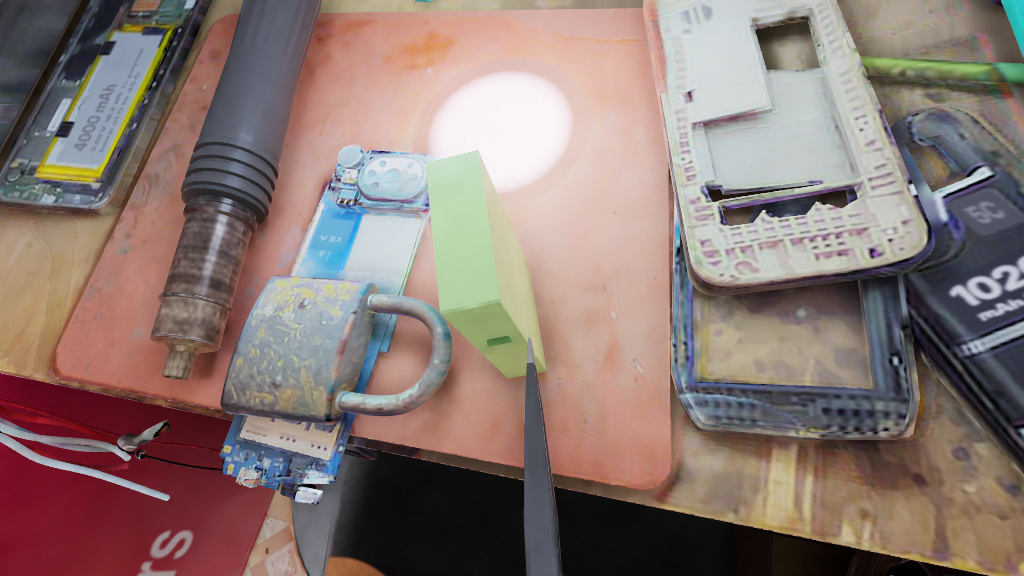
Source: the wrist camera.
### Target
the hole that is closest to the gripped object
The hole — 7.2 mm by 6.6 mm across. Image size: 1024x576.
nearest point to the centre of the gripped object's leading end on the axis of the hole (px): (498, 345)

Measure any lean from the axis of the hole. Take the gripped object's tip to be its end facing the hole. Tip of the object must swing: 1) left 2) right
1

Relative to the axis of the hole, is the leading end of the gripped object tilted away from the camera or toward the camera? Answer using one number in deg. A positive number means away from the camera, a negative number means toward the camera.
1

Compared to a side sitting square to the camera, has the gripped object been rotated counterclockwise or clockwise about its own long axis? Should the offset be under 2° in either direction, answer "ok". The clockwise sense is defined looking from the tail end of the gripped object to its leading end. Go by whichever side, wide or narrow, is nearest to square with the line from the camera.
counterclockwise
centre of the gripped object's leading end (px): (529, 338)

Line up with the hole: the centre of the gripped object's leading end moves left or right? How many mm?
8.5 mm left

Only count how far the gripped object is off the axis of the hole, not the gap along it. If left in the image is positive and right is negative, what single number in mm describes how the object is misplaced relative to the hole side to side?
-8.5 mm
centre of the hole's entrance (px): (497, 341)
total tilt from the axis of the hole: 6°
